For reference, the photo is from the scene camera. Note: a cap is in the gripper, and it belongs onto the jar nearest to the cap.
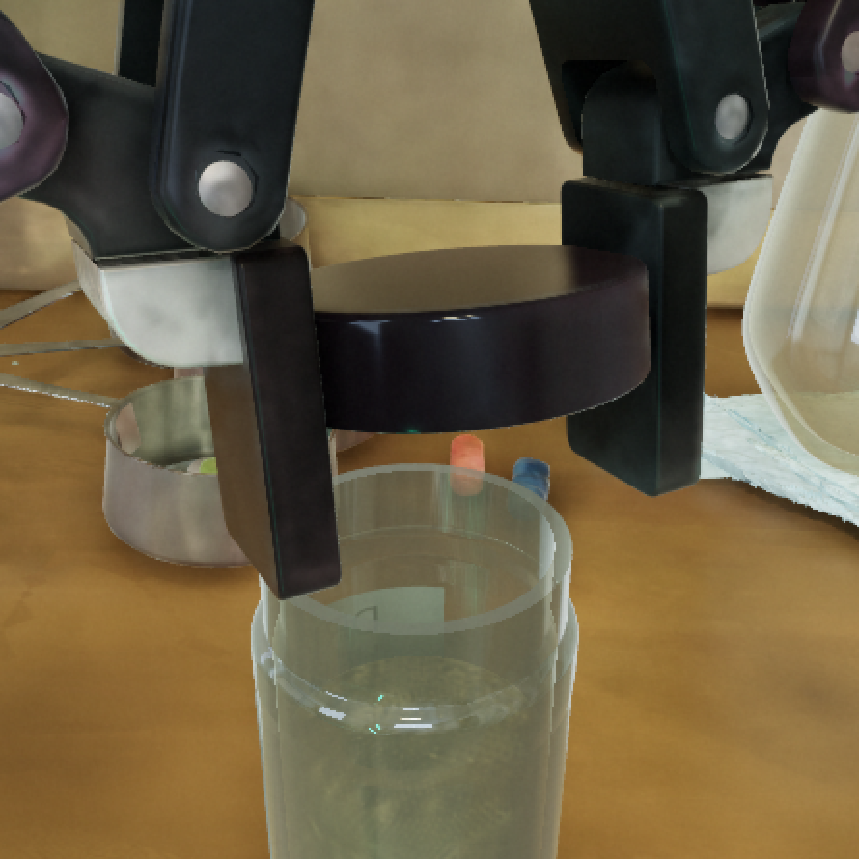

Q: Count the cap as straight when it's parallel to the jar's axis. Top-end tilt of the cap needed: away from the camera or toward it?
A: The top end needs tilting 9.0° toward the camera.
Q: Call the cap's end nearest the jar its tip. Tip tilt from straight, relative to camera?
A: 9.0° toward the camera.
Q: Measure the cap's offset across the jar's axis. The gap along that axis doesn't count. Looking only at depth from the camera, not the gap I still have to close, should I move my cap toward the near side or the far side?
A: Toward the near side.
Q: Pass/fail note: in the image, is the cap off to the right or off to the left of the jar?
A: Off to the right
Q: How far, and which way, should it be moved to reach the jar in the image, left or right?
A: 5.2 mm left
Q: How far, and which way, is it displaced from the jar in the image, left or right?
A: 5.2 mm right
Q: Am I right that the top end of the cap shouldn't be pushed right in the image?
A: No
